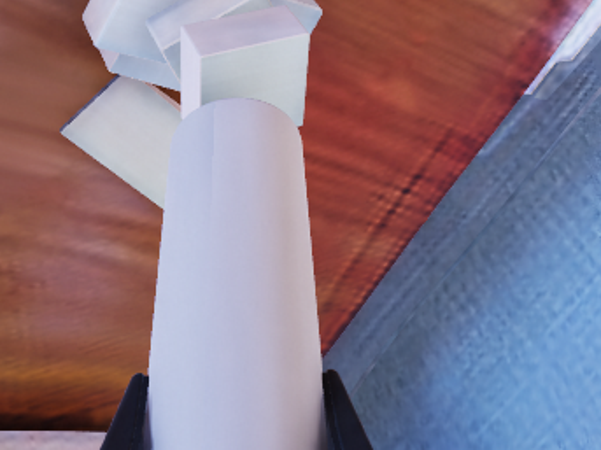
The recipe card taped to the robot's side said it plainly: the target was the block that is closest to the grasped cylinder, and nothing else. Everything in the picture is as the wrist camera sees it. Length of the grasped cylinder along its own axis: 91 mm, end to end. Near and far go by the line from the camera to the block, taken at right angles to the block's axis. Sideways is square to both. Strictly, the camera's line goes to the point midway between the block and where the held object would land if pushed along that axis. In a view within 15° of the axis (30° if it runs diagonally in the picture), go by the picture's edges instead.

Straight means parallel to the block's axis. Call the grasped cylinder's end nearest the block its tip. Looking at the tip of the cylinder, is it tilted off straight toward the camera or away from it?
Away
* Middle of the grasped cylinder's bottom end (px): [236, 147]
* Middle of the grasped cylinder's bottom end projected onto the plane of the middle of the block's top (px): [211, 104]
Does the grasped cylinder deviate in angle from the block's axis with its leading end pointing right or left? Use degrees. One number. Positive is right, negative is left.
19
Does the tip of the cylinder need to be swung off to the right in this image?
No.
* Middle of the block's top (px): [254, 93]
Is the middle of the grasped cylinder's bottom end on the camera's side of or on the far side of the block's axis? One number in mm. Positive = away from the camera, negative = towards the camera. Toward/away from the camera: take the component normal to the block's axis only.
-5
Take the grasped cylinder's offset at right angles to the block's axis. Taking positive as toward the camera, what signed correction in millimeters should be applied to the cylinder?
-5 mm
